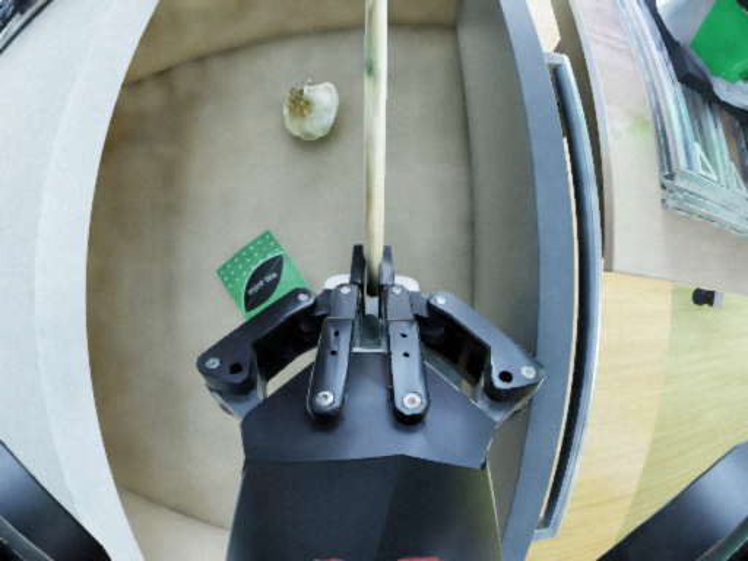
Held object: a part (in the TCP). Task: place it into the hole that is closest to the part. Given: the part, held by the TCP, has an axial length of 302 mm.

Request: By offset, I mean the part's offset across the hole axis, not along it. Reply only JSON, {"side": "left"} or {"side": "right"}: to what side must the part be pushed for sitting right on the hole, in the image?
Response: {"side": "left"}

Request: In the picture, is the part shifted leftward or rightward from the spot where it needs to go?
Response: It's shifted rightward.

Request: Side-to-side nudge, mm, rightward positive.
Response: -2.6 mm

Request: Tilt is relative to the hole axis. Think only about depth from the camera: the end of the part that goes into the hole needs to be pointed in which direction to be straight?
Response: Away from the camera

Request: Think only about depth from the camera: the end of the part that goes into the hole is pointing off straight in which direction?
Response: Toward the camera

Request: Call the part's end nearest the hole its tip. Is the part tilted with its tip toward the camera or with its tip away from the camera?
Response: It's tilted 7.8° with its tip toward the camera.

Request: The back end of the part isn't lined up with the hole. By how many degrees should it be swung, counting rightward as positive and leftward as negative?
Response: -4.0°

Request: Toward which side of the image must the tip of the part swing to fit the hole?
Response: Right

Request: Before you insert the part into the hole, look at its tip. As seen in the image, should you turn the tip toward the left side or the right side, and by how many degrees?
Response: The right side, 4.0 degrees

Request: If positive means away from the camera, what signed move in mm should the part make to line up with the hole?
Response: -3.7 mm

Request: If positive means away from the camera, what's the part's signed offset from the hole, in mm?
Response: +3.7 mm
